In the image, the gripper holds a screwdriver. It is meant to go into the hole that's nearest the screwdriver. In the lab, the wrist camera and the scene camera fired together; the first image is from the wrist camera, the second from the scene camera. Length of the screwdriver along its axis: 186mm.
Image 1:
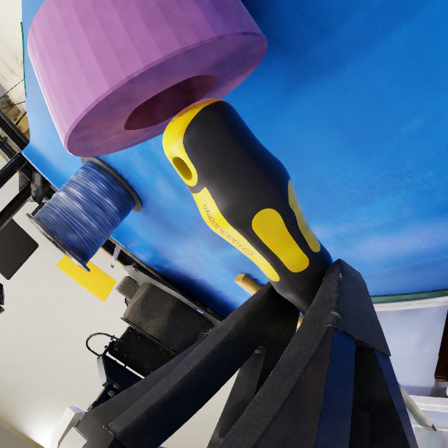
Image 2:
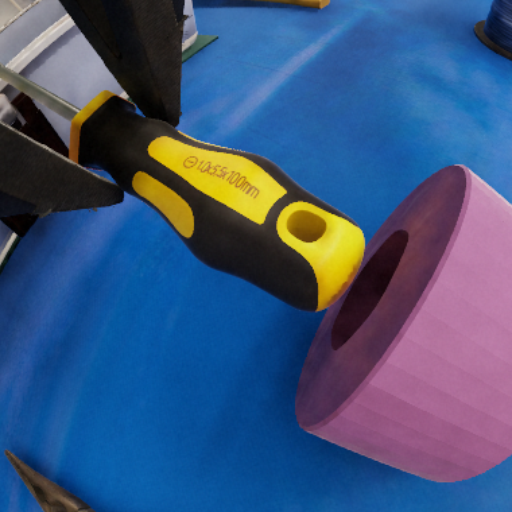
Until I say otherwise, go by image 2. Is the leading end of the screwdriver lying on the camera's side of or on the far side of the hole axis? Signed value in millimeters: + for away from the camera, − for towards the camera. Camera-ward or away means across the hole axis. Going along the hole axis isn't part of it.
4.0
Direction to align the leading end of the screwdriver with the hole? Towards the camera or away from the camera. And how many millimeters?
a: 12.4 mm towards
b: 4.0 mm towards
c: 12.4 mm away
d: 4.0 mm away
b
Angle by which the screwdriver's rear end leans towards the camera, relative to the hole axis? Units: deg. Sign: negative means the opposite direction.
-9
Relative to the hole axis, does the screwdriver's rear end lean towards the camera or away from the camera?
Away
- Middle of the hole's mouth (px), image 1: (171, 104)
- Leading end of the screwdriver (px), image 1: (184, 109)
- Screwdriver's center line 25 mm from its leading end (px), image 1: (233, 178)
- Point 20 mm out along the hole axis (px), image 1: (205, 164)
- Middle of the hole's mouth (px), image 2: (366, 286)
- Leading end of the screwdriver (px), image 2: (352, 280)
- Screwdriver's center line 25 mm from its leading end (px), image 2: (260, 225)
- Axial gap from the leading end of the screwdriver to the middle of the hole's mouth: 2.5 mm
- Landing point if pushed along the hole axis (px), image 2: (361, 286)
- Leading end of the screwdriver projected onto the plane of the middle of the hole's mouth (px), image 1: (180, 101)
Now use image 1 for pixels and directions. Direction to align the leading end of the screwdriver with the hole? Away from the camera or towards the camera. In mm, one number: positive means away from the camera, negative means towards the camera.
-3.0
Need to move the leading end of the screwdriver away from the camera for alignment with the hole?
No
